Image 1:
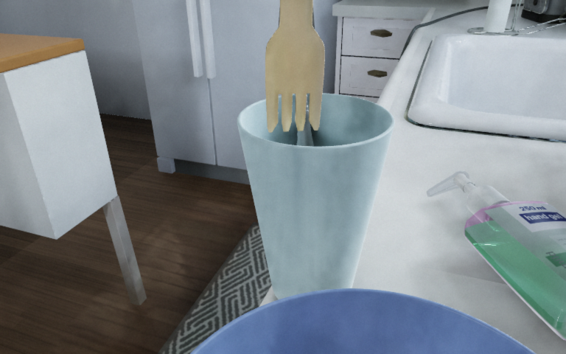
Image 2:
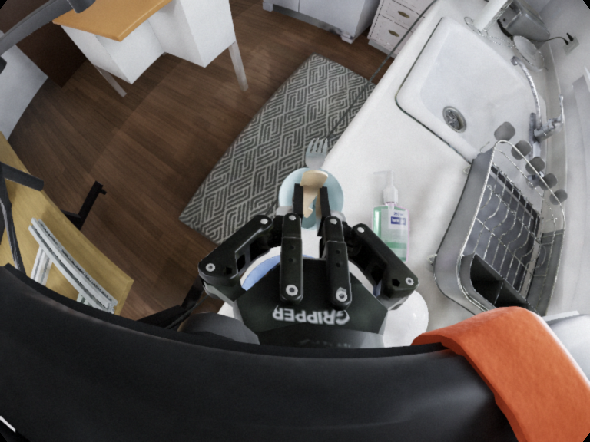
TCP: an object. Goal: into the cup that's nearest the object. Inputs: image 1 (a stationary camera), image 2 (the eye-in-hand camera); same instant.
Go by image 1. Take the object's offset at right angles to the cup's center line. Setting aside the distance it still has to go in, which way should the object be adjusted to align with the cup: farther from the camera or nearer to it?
Farther
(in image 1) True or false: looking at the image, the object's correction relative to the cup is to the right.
True
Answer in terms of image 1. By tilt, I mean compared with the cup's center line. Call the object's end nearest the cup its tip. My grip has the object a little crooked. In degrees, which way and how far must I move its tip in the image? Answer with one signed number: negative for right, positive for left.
-2°
